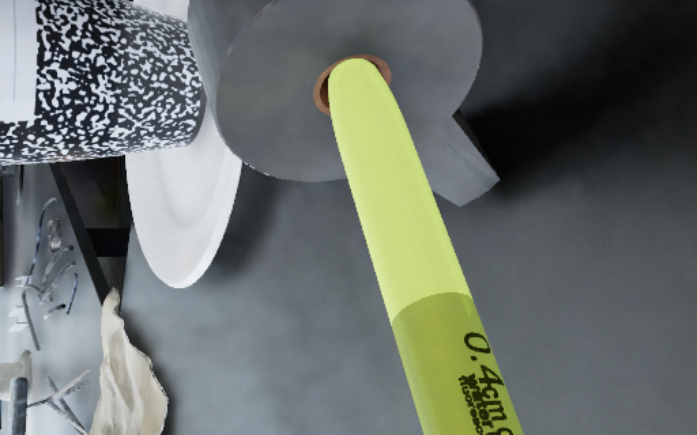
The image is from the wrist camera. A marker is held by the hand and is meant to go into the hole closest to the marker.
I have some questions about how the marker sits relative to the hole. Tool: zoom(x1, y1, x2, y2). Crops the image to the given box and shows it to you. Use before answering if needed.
zoom(170, 0, 520, 350)
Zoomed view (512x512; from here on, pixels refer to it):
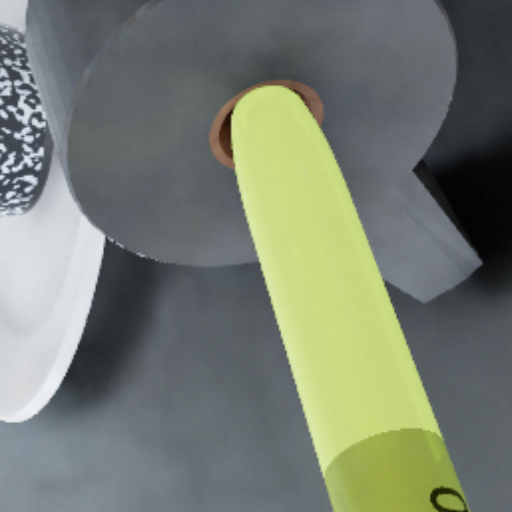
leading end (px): (265, 109)
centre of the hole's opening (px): (267, 127)
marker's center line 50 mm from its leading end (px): (381, 453)
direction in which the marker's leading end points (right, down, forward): [-0.23, -0.79, 0.57]
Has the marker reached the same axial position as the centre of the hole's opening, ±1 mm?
no
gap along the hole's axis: 5 mm
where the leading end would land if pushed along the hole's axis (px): (253, 84)
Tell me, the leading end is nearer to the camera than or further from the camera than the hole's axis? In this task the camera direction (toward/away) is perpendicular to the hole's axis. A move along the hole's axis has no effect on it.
nearer
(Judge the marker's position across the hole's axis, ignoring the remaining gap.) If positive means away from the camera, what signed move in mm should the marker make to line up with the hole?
+8 mm
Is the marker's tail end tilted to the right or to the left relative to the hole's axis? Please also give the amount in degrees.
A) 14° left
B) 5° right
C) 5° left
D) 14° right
C
